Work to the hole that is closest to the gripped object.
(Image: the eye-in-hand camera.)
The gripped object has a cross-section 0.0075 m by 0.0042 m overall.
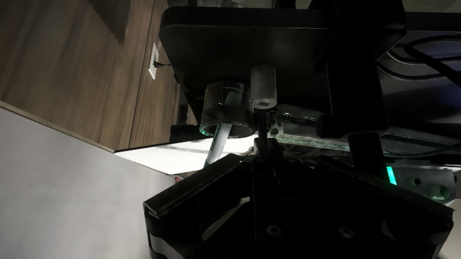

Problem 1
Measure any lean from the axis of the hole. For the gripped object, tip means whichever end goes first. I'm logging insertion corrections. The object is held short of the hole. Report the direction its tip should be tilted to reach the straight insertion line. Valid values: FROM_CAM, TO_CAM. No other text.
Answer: TO_CAM
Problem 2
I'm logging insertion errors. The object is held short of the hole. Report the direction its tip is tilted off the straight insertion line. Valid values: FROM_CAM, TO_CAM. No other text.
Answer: FROM_CAM
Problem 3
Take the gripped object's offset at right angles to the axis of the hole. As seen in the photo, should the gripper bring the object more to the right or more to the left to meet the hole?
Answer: It should bring it more to the right.
